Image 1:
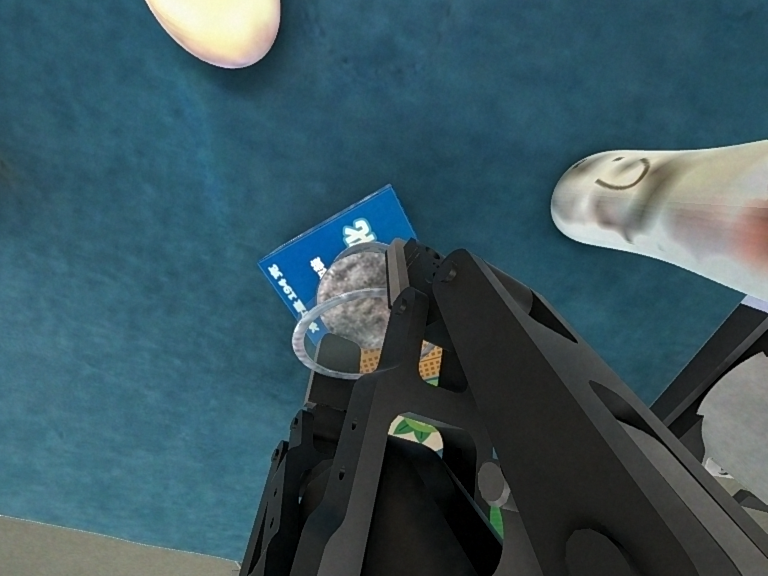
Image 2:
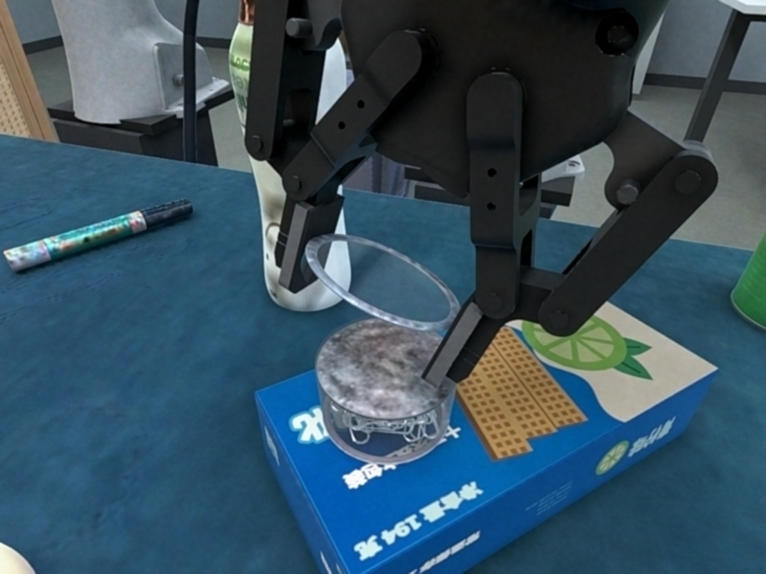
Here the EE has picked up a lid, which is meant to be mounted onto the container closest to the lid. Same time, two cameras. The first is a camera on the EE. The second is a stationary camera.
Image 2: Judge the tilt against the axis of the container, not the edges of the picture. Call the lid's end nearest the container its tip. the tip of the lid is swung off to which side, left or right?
left

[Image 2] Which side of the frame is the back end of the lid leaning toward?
Right

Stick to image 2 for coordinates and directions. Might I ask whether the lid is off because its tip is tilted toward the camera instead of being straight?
Yes

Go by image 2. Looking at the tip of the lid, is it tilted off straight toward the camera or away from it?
Toward

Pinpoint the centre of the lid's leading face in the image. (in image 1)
(368, 330)

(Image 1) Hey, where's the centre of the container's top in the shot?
(369, 303)

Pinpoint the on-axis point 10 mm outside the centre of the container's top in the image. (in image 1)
(369, 311)

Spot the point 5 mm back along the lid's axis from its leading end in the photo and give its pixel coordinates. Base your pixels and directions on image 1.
(370, 340)

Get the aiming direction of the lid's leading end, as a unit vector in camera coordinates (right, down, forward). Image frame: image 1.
[-0.15, -0.70, 0.70]

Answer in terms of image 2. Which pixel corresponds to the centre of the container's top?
(387, 362)

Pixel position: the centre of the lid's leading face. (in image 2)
(379, 290)

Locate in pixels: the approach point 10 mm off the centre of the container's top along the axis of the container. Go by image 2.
(388, 344)

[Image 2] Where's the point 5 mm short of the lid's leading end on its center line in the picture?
(385, 279)

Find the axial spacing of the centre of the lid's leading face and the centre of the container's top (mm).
35

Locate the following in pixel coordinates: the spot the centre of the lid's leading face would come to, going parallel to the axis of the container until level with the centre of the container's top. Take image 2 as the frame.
(378, 361)

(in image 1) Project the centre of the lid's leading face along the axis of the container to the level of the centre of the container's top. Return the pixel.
(371, 297)

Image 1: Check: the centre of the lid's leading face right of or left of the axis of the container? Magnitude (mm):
1 mm right
